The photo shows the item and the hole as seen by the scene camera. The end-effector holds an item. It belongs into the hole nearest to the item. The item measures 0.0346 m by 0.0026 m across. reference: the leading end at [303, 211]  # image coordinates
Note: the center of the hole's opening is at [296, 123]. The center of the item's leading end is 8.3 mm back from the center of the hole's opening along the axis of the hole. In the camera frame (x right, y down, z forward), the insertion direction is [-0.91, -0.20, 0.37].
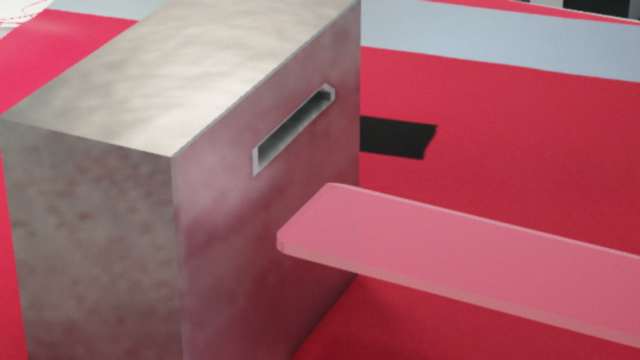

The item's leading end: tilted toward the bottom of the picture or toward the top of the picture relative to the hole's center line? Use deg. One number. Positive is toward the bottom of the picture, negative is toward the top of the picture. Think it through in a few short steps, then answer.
Leading end at [303, 211]
50 mm back along its center line: [518, 265]
If it were straight, that would be at [517, 261]
The difference has a component of 4.3 px toward the bottom of the picture
At about 4.75 px/mm, that's 4.3 / 4.75 = 0.9 mm
Its back end leans asin(0.9 / 50) = 1° that way, so its leading end points toward the top of the picture
=> -1
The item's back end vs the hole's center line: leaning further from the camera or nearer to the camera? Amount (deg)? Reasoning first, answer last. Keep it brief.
Leading end at [303, 211]
50 mm back along its center line: [518, 265]
If it were straight, that would be at [517, 261]
The difference has a component of 1.6 px further from the camera
At about 1.12 px/mm, that's 1.6 / 1.12 = 1.4 mm
Its back end leans asin(1.4 / 50) = 2° that way, so its leading end points nearer to the camera
=> 2° further
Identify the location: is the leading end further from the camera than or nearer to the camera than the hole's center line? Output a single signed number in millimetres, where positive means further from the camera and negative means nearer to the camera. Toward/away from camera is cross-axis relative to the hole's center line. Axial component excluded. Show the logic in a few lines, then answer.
Leading end at [303, 211], hole at [296, 123]
Gap along the axis ≈ 8.3 mm
Pushed straight in, it lands at [269, 203]
Its miss has a component of 8.2 px nearer to the camera
Scale that way ≈ 1.76 px/mm
Offset = 8.2 / 1.76 = 4.7 mm
=> -4.7
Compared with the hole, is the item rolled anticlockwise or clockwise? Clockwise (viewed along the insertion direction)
clockwise
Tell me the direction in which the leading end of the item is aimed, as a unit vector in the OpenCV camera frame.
[-0.91, -0.22, 0.35]
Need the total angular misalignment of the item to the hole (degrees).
2
